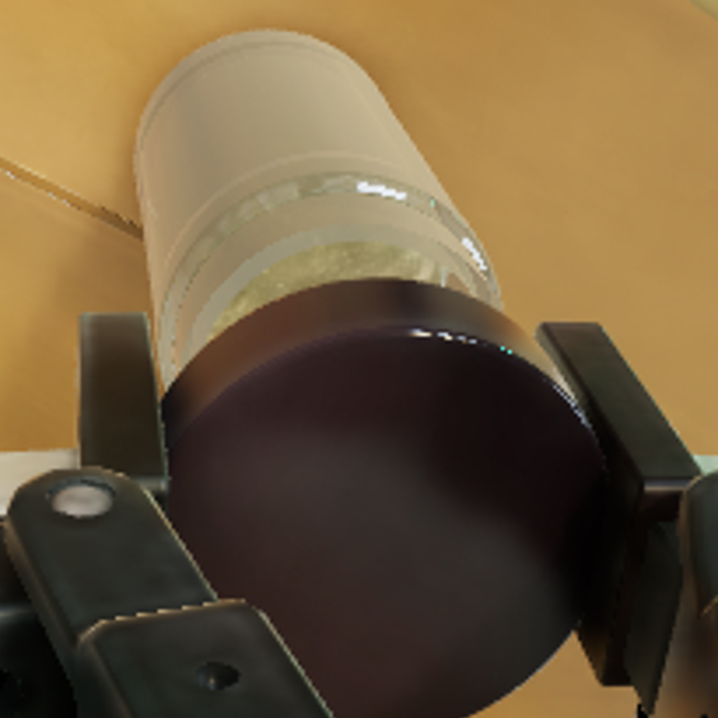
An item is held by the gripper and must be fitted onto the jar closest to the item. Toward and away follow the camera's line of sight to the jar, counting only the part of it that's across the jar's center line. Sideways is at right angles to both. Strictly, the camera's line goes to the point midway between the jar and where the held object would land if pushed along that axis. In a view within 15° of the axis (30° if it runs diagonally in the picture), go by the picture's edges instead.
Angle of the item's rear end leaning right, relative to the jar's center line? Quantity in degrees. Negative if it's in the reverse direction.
0
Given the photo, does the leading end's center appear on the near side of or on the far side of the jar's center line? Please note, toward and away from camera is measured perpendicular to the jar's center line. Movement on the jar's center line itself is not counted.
near side
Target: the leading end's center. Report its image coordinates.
(362, 489)
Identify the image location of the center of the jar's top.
(349, 385)
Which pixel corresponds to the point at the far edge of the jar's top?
(396, 524)
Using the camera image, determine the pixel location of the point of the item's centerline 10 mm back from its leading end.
(379, 542)
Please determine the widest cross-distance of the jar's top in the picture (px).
343 px
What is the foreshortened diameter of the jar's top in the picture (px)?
304 px
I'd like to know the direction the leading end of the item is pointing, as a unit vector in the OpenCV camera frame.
[0.04, -0.42, 0.91]
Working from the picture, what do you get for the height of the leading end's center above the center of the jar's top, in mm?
27.1 mm
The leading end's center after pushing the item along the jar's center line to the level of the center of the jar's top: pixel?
(323, 370)
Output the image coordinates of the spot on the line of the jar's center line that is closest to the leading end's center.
(392, 505)
